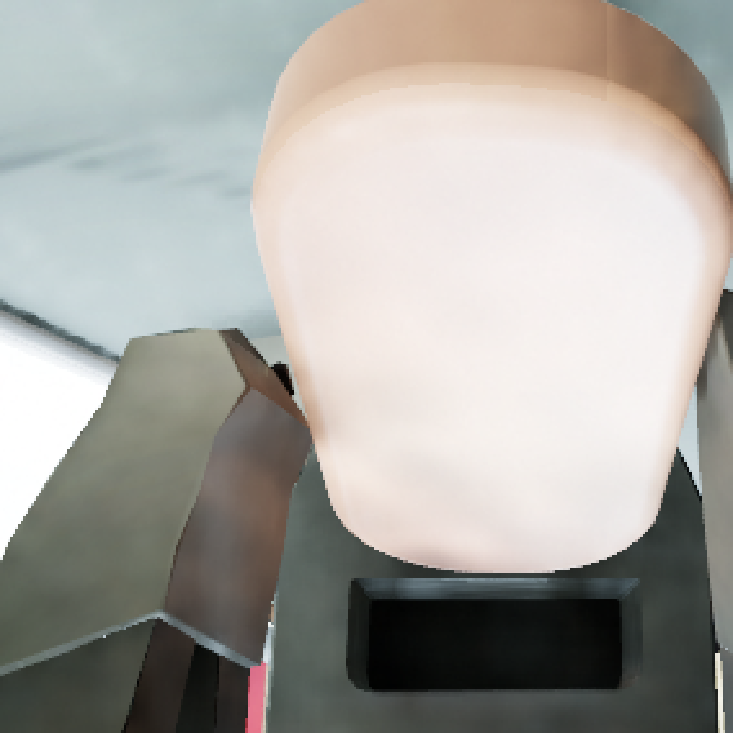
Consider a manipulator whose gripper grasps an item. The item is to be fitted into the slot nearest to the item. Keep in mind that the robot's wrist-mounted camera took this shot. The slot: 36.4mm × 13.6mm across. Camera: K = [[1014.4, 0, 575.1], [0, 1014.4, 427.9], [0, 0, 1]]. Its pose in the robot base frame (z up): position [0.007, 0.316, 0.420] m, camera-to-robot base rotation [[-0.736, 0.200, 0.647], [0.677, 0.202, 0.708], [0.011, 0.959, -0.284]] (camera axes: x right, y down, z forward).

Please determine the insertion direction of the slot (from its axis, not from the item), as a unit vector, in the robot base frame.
[0.73, 0.68, 0.00]
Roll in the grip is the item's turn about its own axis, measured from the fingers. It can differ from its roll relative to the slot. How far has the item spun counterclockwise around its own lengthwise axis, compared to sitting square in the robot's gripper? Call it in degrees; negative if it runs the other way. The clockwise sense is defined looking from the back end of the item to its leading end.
-1
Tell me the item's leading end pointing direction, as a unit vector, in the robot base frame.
[0.70, 0.66, 0.27]
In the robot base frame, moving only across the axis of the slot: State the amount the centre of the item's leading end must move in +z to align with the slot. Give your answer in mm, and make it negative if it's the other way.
10
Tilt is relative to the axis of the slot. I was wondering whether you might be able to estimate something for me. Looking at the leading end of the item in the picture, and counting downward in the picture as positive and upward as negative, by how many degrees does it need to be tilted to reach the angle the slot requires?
-16°
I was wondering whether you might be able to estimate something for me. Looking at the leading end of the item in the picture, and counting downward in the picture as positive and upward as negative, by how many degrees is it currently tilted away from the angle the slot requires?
+16°
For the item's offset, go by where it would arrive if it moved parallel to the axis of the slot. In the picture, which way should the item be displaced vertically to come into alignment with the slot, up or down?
Down
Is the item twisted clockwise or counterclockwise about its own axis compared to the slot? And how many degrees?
2 degrees clockwise
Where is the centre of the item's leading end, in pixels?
(497, 536)
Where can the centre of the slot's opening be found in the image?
(496, 633)
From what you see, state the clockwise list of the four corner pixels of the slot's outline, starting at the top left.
(350, 578), (640, 577), (644, 688), (344, 691)
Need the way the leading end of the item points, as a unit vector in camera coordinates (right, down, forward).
[-0.07, 0.54, 0.84]
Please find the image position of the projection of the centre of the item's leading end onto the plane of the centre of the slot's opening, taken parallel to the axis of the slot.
(497, 553)
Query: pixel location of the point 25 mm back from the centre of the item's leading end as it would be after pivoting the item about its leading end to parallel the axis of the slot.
(498, 486)
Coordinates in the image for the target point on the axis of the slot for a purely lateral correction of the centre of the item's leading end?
(496, 623)
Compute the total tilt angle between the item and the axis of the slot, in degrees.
16
